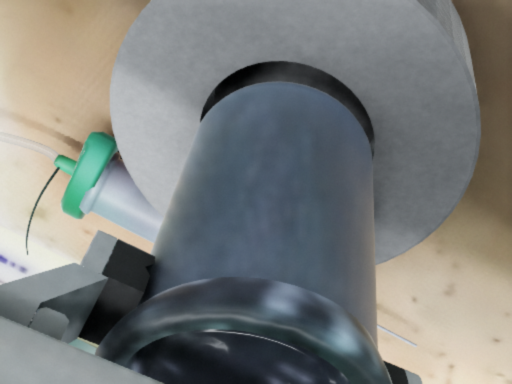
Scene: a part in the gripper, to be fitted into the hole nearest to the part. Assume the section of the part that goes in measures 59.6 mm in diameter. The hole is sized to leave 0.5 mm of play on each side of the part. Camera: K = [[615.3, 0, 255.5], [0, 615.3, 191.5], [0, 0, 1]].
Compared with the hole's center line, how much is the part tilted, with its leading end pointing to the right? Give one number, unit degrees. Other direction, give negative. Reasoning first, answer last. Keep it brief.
Leading end at [282, 156]
50 mm back along its center line: [264, 261]
If it were straight, that would be at [251, 256]
The difference has a component of 13.5 px to the right
At about 3.65 px/mm, that's 13.5 / 3.65 = 3.7 mm
Its rear end leans asin(3.7 / 50) = 4° that way, so its leading end points to the left
Answer: -4
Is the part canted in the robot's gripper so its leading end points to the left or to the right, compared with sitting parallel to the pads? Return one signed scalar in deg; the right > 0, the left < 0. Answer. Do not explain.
0
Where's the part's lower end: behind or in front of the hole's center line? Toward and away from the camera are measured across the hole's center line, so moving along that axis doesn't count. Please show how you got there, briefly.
Leading end at [282, 156], hole at [284, 143]
Gap along the axis ≈ 6.0 mm
Pushed straight in, it lands at [285, 146]
Its miss has a component of 3.7 px away from the viewer
Scale that way ≈ 2.42 px/mm
Offset = 3.7 / 2.42 = 1.5 mm
Answer: Behind
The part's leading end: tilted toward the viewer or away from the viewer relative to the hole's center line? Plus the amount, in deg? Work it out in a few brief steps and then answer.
Leading end at [282, 156]
50 mm back along its center line: [264, 261]
If it were straight, that would be at [251, 256]
The difference has a component of 0.7 px away from the viewer
At about 2.61 px/mm, that's 0.7 / 2.61 = 0.3 mm
Its rear end leans asin(0.3 / 50) = 0° that way
Answer: 0°
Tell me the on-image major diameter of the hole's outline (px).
177 px
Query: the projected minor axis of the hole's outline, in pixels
148 px
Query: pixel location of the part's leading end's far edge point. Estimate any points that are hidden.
[263, 218]
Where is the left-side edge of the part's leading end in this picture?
[198, 135]
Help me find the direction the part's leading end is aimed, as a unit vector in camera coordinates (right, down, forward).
[0.13, -0.62, 0.77]
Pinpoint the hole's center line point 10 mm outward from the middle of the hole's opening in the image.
[280, 159]
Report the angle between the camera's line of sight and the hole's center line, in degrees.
34°
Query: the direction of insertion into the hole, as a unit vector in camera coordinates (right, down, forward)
[0.20, -0.59, 0.78]
